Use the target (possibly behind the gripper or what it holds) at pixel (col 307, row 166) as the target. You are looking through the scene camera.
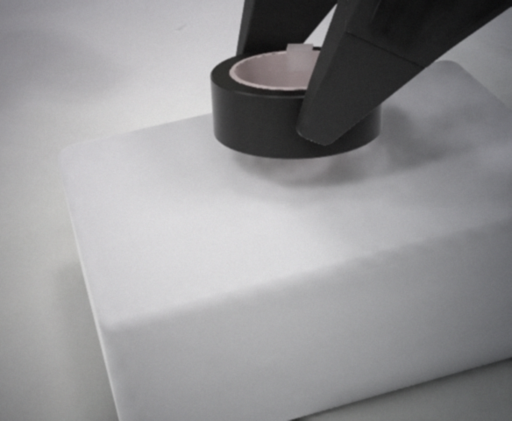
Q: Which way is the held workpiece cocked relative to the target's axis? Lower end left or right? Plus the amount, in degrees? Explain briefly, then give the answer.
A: Lower end at x=297, y=129
20 mm back along its center line: x=295, y=69
If it were straight, that would be at x=292, y=73
The difference has a component of 3.4 px right
At about 3.21 px/mm, that's 3.4 / 3.21 = 1.1 mm
Its top leans asin(1.1 / 20) = 3° that way, so its lower end points left
Answer: 3 degrees left
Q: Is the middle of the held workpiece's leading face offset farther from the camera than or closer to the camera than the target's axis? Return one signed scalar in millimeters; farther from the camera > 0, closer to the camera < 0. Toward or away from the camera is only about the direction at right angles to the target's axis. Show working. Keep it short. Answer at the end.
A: Lower end at x=297, y=129, target at x=307, y=166
Gap along the axis ≈ 10.2 mm
Pushed straight on, it lands at x=299, y=156
Its miss has a component of 10.6 px farther from the camera
Scale that way ≈ 1.6 px/mm
Offset = 10.6 / 1.6 = 6.6 mm
Answer: 6.6
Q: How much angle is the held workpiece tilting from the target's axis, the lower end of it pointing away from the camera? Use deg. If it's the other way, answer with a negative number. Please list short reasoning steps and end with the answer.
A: If it were straight, the held workpiece would be seen about 61° from end-on
It's seen about 70° from end-on
Its top leans 70 - 61 = 9° farther from the camera, so its lower end points closer to the camera
Answer: -9
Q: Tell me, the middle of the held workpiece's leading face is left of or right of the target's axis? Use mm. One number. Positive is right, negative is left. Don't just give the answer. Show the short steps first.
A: Lower end at x=297, y=129, target at x=307, y=166
Gap along the axis ≈ 10.2 mm
Pushed straight on, it lands at x=299, y=156
Its miss has a component of 7.3 px left
Scale that way ≈ 3.09 px/mm
Offset = 7.3 / 3.09 = 2.4 mm
Answer: -2.4
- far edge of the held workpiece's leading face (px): x=294, y=102
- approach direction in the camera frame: [0.11, 0.82, 0.56]
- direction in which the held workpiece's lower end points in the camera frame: [0.05, 0.91, 0.42]
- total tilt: 10 degrees
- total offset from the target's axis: 7.0 mm
